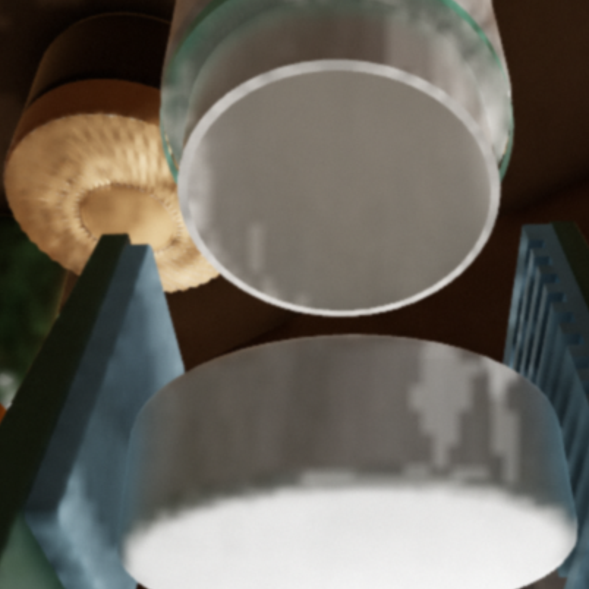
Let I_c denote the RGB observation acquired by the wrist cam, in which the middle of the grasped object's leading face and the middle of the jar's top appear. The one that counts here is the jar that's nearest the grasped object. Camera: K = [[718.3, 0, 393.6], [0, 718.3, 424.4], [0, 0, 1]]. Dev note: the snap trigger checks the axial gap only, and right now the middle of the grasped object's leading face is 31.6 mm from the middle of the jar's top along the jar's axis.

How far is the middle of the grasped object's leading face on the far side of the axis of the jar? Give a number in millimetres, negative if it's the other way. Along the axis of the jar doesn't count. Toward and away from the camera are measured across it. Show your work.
Leading end at [349, 446], jar at [341, 211]
Gap along the axis ≈ 31.6 mm
Pushed straight on, it lands at [344, 259]
Its miss has a component of 48.1 px farther from the camera
Scale that way ≈ 5.35 px/mm
Offset = 48.1 / 5.35 = 9.0 mm
So: 9.0
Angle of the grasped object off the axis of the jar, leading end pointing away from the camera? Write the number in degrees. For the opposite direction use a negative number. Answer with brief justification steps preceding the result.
Leading end at [349, 446]
10 mm back along its center line: [351, 524]
If it were straight, that would be at [351, 521]
The difference has a component of 2.8 px farther from the camera
At about 3.59 px/mm, that's 2.8 / 3.59 = 0.8 mm
Its tail end leans asin(0.8 / 10) = 5° that way, so its leading end points closer to the camera
So: -5
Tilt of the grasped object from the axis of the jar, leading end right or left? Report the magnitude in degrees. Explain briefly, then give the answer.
Leading end at [349, 446]
10 mm back along its center line: [351, 524]
If it were straight, that would be at [351, 521]
The difference has a component of 0.1 px right
At about 8.64 px/mm, that's 0.1 / 8.64 = 0.0 mm
Its tail end leans asin(0.0 / 10) = 0° that way
So: 0°
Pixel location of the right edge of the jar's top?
[499, 210]
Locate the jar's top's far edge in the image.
[344, 316]
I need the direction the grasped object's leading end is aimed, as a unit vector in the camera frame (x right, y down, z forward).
[-0.05, -0.89, 0.46]
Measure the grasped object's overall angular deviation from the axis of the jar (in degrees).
5°
